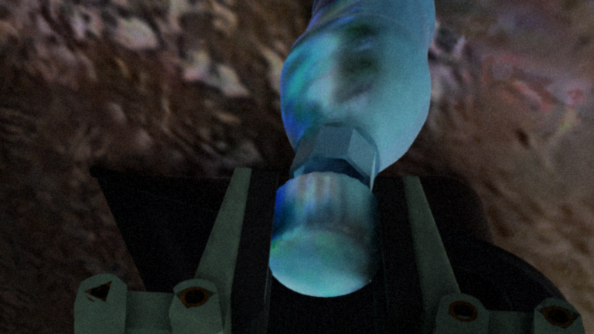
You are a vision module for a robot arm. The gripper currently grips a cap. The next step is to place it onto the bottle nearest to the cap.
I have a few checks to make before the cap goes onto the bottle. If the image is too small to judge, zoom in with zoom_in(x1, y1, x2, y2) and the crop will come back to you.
zoom_in(220, 70, 430, 280)
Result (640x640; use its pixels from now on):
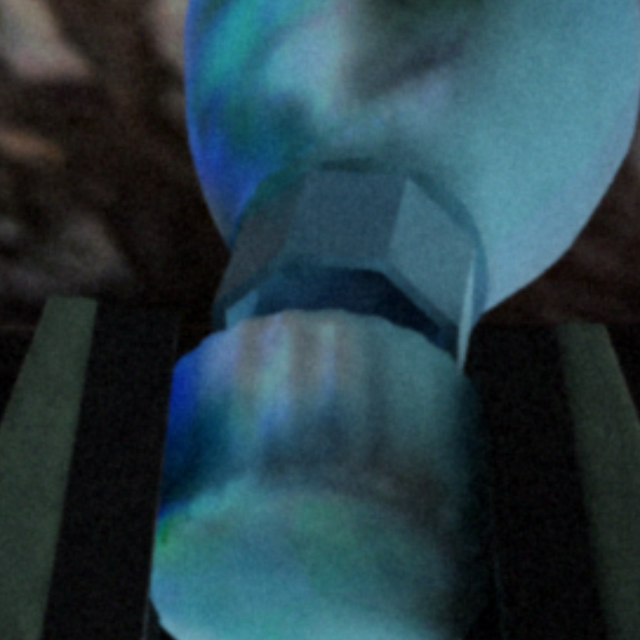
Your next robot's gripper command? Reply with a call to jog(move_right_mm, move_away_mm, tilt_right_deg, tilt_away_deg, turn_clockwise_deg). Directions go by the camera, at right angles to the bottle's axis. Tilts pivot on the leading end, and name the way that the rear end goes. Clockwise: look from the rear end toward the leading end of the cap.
jog(-0.3, 1.9, -10, -7, 0)
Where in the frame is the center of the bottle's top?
(333, 358)
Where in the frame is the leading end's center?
(317, 428)
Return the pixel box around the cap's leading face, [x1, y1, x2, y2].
[149, 305, 486, 538]
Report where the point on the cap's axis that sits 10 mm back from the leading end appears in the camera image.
(316, 509)
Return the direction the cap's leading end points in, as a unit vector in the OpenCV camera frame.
[0.04, -0.68, 0.73]
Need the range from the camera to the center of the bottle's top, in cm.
20.4 cm
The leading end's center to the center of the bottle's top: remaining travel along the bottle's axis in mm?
13.9 mm
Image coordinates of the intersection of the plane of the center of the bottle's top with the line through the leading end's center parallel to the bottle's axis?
(340, 344)
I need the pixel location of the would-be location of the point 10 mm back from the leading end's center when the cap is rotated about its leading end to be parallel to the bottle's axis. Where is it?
(299, 495)
